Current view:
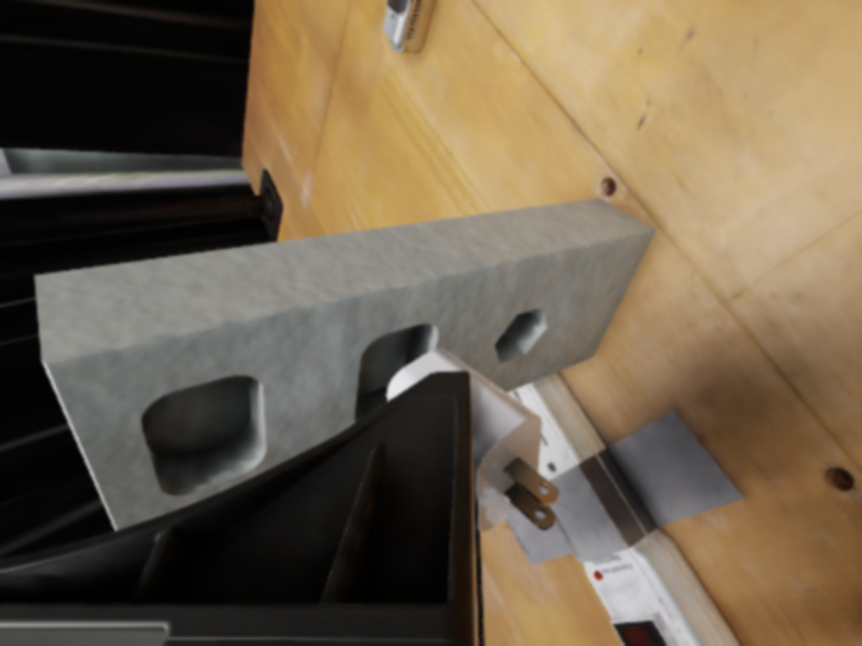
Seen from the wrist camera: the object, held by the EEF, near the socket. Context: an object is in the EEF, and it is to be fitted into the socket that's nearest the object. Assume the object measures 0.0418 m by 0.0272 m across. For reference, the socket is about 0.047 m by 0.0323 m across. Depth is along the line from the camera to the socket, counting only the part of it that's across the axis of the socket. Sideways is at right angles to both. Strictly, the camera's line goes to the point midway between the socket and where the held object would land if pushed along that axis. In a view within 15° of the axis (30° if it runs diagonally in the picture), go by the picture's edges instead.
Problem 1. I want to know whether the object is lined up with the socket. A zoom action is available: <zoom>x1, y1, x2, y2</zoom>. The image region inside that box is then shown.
<zoom>230, 250, 600, 620</zoom>
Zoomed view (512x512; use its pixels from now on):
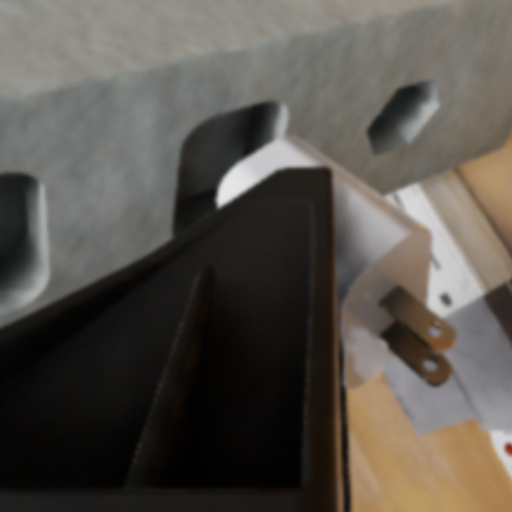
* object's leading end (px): [267, 209]
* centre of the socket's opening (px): [229, 175]
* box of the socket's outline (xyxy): [172, 101, 288, 241]
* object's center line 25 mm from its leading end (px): [335, 267]
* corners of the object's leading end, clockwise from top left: [211, 179], [301, 122], [311, 234], [235, 289]
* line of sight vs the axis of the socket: 55°
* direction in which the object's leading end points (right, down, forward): [-0.64, -0.43, 0.64]
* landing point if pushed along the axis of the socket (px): [235, 169]
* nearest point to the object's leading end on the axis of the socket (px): [261, 215]
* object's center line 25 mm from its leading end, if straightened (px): [324, 282]

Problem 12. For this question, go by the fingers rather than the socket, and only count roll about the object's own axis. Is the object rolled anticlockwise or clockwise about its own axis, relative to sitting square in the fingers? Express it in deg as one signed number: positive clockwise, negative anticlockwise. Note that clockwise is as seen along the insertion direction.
1

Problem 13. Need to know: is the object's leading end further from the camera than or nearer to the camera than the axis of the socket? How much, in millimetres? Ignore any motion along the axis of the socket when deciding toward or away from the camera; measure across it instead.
0.7 mm nearer

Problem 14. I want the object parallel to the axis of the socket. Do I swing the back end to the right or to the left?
left

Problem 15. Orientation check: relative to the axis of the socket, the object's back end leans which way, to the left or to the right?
right

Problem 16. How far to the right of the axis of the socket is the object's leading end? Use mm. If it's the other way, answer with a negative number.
2.1

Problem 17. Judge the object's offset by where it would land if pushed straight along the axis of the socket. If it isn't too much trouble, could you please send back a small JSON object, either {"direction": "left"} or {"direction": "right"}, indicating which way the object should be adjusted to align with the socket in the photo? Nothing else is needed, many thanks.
{"direction": "left"}

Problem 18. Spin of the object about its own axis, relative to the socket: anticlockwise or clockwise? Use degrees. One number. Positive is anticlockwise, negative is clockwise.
13

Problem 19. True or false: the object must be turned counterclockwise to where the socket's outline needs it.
False

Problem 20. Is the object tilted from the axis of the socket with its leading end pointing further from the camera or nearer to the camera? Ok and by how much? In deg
4° further
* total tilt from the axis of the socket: 10°
